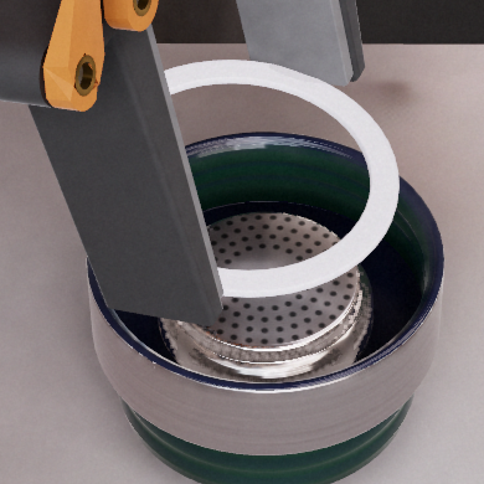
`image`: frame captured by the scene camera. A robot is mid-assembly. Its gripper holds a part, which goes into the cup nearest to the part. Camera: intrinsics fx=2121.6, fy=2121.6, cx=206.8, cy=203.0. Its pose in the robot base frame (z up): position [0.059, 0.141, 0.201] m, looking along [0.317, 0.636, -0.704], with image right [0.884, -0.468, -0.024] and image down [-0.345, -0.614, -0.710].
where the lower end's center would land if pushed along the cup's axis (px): (241, 247)
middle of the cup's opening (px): (264, 252)

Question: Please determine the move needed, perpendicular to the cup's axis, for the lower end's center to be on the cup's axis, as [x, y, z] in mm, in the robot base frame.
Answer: [3.3, -3.4, 0.0]
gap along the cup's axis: 19 mm

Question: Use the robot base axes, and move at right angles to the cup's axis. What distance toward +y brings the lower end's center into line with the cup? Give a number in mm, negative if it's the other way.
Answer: -3

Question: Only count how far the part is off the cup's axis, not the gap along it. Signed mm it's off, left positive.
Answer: 5 mm

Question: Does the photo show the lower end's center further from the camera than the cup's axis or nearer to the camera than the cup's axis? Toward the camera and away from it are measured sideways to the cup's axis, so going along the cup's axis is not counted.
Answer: further
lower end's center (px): (239, 176)

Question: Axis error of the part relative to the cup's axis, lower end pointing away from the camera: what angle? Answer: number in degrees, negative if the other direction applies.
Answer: 3

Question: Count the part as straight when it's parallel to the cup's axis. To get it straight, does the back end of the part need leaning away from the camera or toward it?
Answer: Away from the camera

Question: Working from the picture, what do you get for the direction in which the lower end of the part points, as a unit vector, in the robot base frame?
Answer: [-0.05, 0.08, -1.00]

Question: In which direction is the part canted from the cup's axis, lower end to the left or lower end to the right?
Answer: left

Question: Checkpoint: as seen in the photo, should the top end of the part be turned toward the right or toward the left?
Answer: left
